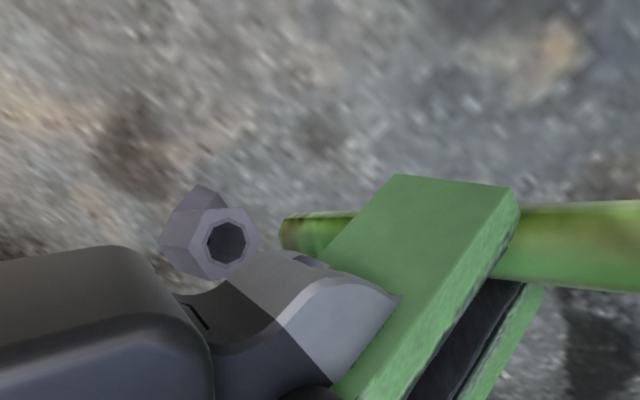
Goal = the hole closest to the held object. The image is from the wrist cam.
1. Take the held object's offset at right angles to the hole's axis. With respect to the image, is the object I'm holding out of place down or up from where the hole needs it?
up
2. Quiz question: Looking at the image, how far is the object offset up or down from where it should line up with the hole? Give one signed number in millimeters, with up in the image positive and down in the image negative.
+4 mm
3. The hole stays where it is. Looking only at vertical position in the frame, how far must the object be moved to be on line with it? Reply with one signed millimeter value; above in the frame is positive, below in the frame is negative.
-4 mm
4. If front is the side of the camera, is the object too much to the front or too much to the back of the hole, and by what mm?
Too much to the back, 4 mm.
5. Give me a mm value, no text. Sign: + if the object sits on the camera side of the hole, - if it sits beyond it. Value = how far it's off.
-4
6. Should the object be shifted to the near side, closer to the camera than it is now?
Yes
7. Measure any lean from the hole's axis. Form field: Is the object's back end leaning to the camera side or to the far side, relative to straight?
The back end leans 4° to the far side.
